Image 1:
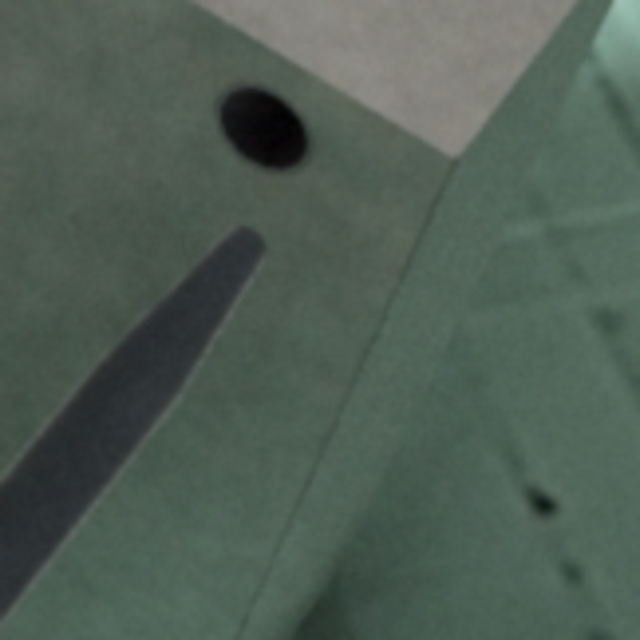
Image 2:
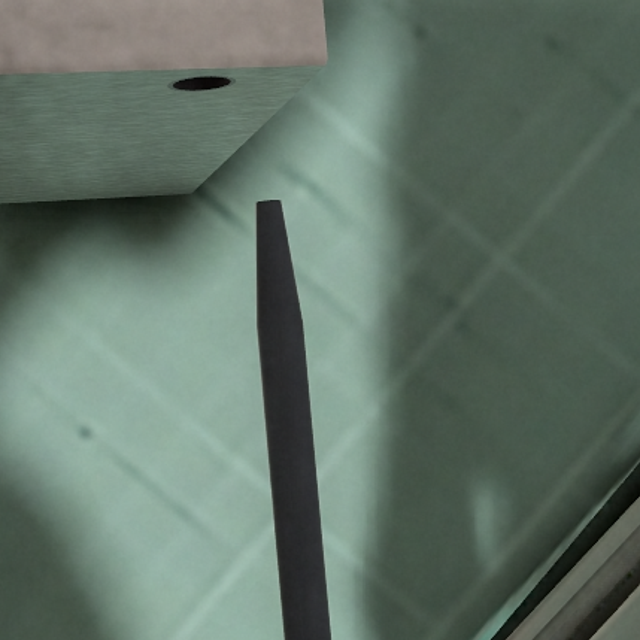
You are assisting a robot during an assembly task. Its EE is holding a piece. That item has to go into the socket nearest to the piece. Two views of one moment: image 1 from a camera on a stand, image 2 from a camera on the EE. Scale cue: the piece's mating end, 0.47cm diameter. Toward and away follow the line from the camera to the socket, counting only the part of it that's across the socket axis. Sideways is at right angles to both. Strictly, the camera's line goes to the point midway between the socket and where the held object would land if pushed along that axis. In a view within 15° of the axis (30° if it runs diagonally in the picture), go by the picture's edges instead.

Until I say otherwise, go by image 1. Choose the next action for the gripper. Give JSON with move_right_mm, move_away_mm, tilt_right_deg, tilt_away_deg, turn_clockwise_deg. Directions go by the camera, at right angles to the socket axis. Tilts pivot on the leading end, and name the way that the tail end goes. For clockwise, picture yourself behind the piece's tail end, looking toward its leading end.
{"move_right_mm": -3.5, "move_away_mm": 5.5, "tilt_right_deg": 0, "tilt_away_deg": 0, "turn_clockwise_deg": 0}
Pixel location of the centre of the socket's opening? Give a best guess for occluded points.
(263, 129)
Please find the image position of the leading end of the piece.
(247, 243)
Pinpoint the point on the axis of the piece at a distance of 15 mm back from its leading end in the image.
(111, 412)
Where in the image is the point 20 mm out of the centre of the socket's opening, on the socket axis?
(91, 332)
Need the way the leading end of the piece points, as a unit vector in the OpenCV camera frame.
[0.39, -0.53, 0.75]
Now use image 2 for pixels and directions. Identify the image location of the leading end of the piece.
(268, 201)
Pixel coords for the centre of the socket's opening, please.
(201, 83)
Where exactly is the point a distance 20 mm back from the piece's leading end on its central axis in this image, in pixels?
(287, 405)
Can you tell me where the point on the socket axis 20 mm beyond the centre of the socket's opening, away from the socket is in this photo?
(220, 285)
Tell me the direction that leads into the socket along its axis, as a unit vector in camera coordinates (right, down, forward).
[-0.09, -0.99, -0.07]
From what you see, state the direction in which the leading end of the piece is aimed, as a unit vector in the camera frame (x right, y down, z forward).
[-0.09, -0.99, -0.07]
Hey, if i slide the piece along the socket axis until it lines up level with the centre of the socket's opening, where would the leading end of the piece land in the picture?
(256, 71)
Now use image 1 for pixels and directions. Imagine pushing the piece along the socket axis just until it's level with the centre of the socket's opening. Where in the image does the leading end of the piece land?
(350, 117)
